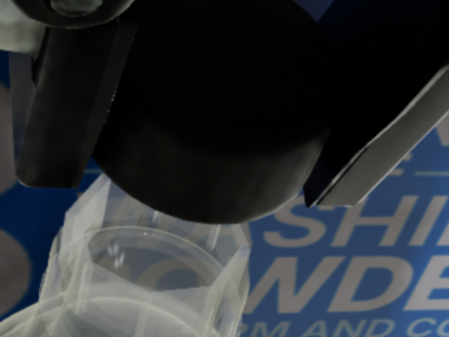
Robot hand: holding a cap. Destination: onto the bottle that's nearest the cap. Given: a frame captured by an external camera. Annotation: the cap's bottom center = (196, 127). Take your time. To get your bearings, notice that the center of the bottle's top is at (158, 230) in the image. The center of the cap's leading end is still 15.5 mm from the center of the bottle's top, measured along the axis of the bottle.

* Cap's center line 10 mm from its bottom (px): (219, 70)
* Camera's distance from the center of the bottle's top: 16.0 cm
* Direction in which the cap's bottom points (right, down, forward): [-0.22, 0.50, 0.84]
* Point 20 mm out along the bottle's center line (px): (188, 114)
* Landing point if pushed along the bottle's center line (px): (173, 215)

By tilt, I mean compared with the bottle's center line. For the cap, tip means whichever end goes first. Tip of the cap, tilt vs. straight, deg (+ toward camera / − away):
-6°

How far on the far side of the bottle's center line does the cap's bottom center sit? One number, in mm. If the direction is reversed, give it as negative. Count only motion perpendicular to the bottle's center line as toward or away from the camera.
+3.5

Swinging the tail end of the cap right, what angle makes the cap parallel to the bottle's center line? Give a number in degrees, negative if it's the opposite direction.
-4

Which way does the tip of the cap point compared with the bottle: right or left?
Left
